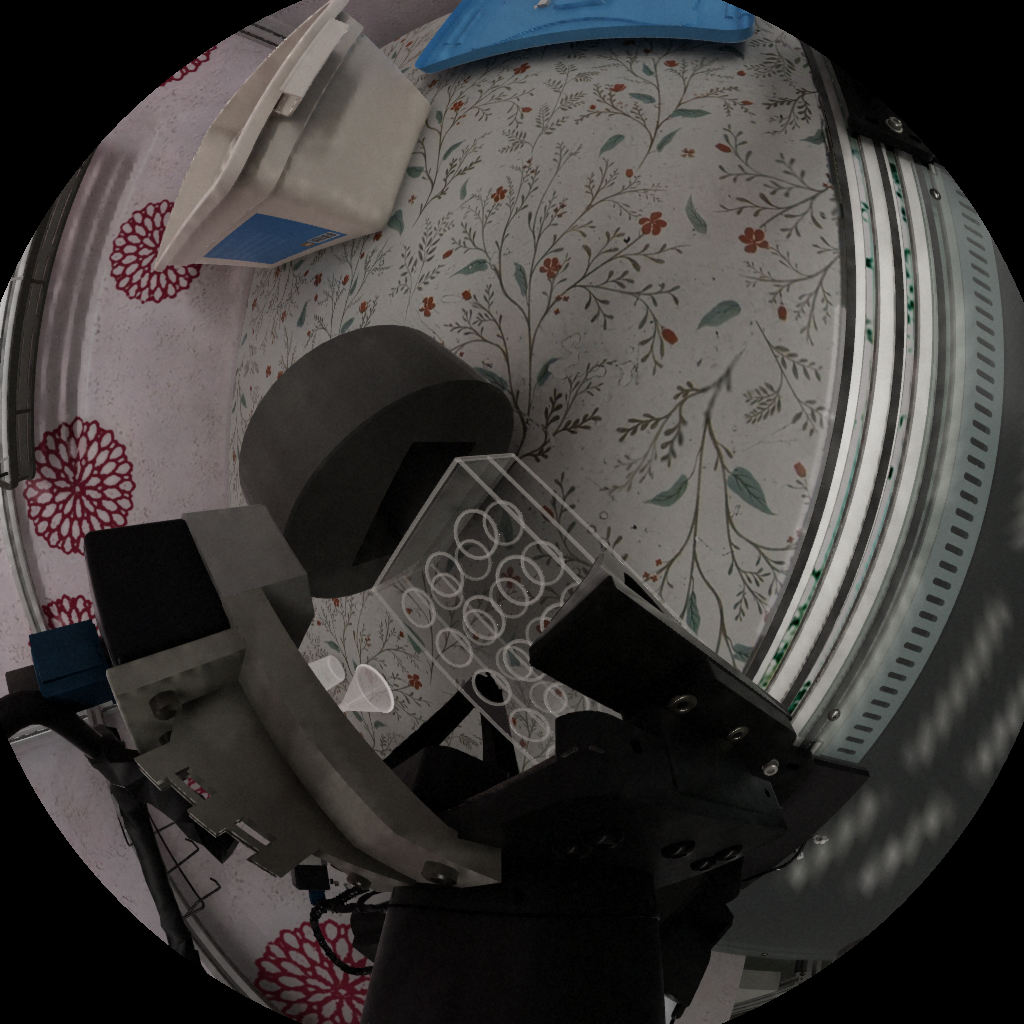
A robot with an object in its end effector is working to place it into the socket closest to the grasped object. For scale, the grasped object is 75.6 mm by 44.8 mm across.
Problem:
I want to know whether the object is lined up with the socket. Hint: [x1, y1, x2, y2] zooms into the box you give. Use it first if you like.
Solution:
[240, 240, 690, 690]
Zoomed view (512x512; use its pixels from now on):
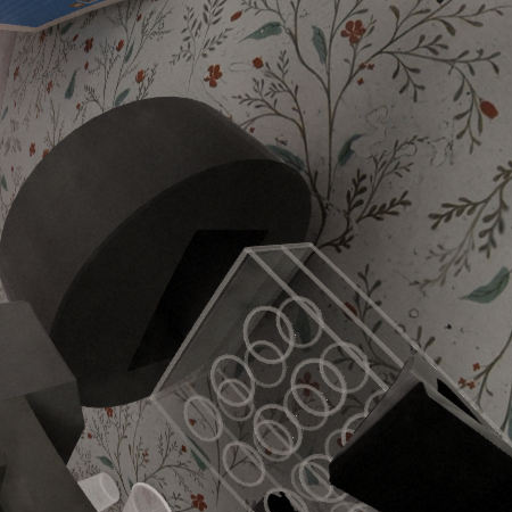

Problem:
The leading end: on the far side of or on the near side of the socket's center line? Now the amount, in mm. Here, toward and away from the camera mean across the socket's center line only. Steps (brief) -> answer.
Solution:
Leading end at [227, 320], socket at [195, 301]
Gap along the axis ≈ 24.7 mm
Pushed straight in, it lands at [188, 278]
Its miss has a component of 21.6 px to the near side
Scale that way ≈ 1.13 px/mm
Offset = 21.6 / 1.13 = 19.1 mm
Answer: near side, 19.1 mm

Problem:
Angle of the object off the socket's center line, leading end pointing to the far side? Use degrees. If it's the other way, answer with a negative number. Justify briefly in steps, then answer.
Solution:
If it were straight, the object would be seen about 68° from end-on
It's seen about 71° from end-on
Its back end leans 71 - 68 = 3° to the far side, so its leading end points to the near side
Answer: -3

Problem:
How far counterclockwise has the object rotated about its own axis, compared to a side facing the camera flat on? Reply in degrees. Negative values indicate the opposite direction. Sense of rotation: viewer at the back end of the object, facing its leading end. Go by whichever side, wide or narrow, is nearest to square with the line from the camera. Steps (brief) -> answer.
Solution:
Across its leading end, its midline runs from [185, 382] to [282, 243]
Square to the camera, that would run from [155, 387] to [300, 254]
So it's rolled about 35° counterclockwise
Answer: 35
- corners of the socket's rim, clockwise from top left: [196, 229], [269, 230], [196, 349], [126, 371]
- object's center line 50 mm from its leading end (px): [319, 419]
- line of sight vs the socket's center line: 63°
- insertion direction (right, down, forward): [-0.69, -0.67, 0.27]
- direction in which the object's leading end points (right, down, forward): [-0.69, -0.69, 0.22]
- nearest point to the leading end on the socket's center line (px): [230, 340]
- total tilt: 3°
